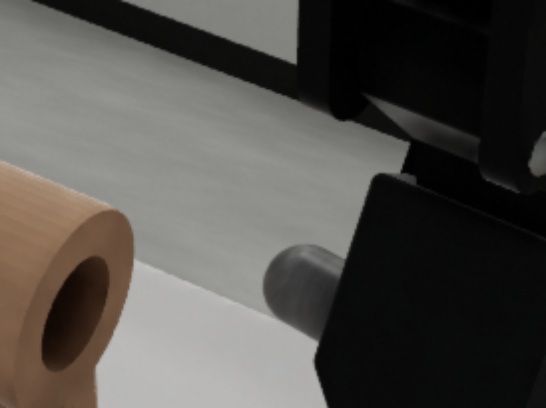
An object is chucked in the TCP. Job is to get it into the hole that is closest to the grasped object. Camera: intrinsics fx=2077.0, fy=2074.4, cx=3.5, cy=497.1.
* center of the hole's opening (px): (75, 314)
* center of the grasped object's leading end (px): (273, 268)
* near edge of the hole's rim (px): (51, 305)
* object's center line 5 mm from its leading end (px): (318, 293)
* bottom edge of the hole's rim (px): (51, 371)
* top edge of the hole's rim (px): (100, 256)
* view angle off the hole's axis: 66.4 degrees
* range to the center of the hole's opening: 18.2 cm
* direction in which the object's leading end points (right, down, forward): [-0.68, -0.48, 0.56]
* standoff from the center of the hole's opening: 14.9 mm
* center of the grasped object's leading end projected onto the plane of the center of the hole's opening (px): (123, 207)
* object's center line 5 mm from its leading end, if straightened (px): (326, 290)
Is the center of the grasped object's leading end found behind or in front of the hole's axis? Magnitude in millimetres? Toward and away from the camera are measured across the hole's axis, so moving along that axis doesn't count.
0.5 mm behind
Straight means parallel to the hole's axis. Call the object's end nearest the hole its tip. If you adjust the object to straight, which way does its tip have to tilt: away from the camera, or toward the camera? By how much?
Toward the camera, 11.9 degrees
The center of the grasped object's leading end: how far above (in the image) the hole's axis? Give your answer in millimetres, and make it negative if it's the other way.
10.2
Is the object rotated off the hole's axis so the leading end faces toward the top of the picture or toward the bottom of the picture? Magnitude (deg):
6.0 degrees up
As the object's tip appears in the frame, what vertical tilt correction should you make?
Tip tilted down
